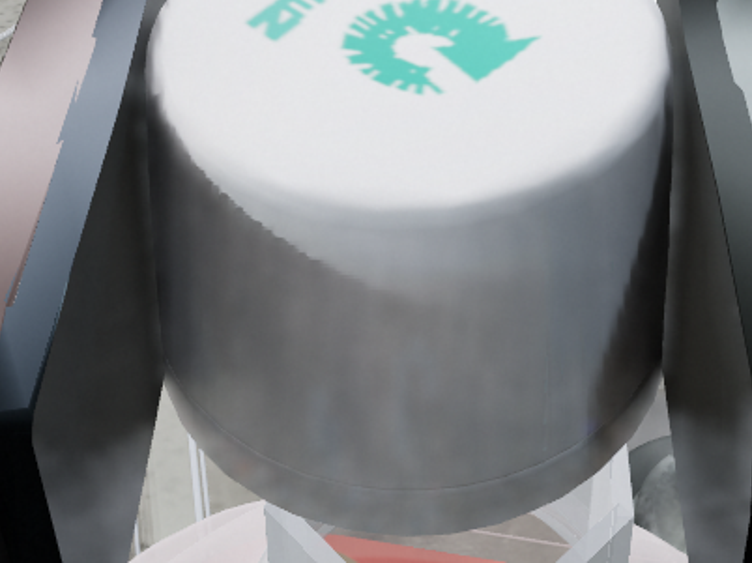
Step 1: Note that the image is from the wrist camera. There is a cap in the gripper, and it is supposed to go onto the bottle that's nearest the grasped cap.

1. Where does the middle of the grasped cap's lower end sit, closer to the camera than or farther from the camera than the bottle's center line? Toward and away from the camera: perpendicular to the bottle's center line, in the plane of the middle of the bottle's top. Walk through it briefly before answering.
Leading end at (413, 311), bottle at (449, 447)
Gap along the axis ≈ 16.3 mm
Pushed straight on, it lands at (412, 472)
Its miss has a component of 25.9 px closer to the camera
Scale that way ≈ 12.28 px/mm
Offset = 25.9 / 12.28 = 2.1 mm
So: closer
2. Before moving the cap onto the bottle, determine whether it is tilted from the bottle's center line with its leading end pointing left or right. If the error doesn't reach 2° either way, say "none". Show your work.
Leading end at (413, 311)
20 mm back along its center line: (409, 69)
If it were straight, that would be at (414, 70)
The difference has a component of 5.0 px left
At about 17.36 px/mm, that's 5.0 / 17.36 = 0.3 mm
Its top leans asin(0.3 / 20) = 1° that way, so its leading end points right
So: none
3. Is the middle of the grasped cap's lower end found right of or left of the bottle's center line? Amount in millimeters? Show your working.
Leading end at (413, 311), bottle at (449, 447)
Gap along the axis ≈ 16.3 mm
Pushed straight on, it lands at (412, 472)
Its miss has a component of 36.9 px left
Scale that way ≈ 14.16 px/mm
Offset = 36.9 / 14.16 = 2.6 mm
So: 2.6 mm left
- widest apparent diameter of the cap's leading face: 509 px
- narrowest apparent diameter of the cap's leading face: 398 px
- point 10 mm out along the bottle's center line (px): (452, 351)
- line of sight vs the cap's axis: 42°
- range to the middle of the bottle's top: 11.7 cm
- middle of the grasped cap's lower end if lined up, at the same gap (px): (453, 286)
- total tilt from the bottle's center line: 1°
